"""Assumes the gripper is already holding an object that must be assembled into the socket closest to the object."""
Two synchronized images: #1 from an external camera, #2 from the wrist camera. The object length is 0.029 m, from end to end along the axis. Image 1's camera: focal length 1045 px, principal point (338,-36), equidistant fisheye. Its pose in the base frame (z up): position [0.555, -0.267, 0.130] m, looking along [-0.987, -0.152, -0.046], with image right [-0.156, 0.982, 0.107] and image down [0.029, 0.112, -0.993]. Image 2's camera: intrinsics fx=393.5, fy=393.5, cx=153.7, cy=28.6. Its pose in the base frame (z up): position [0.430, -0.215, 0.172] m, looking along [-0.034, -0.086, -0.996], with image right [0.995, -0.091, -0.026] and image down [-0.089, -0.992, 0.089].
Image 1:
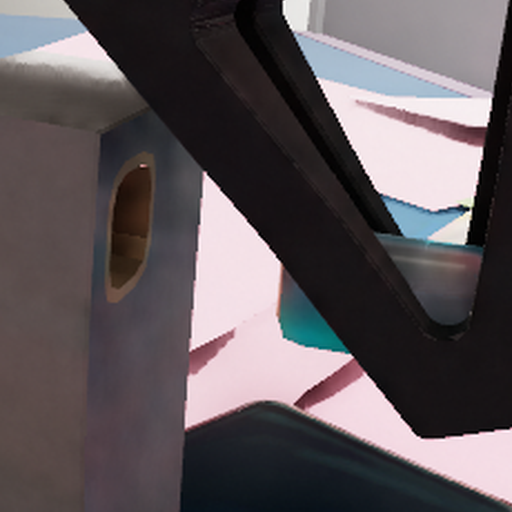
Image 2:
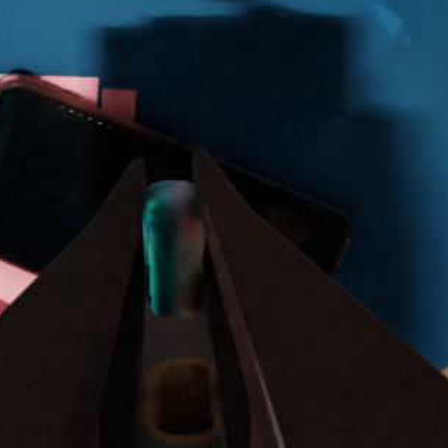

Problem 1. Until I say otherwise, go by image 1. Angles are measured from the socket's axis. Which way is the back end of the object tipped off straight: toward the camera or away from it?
The back end is tipped toward the camera.
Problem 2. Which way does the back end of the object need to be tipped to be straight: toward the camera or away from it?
The back end needs to be tipped away from the camera.
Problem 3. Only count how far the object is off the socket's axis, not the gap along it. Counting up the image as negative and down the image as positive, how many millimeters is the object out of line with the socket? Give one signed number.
+3.6 mm
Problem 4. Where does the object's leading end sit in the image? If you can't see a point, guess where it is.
(284,280)
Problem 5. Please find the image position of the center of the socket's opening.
(131,226)
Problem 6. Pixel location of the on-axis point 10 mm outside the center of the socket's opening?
(201,238)
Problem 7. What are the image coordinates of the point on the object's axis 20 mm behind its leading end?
(435,303)
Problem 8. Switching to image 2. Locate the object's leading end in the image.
(176,300)
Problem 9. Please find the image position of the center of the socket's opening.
(183,396)
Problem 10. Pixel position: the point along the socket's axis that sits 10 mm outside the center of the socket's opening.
(180,358)
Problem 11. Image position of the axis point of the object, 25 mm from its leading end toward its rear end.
(173,203)
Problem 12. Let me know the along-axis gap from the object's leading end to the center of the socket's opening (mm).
21.7 mm
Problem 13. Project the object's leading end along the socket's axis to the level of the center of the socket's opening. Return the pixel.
(184,381)
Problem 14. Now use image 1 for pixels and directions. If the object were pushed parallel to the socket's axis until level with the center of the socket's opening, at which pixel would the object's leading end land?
(128,252)
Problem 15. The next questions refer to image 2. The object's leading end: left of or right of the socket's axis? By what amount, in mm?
Right, 0.5 mm
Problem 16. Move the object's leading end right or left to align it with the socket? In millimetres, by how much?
Left, 0.5 mm
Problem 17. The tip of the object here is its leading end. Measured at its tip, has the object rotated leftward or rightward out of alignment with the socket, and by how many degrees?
Leftward, 3.0°
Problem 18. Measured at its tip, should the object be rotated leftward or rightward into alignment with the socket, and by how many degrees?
Rightward, 3.0°
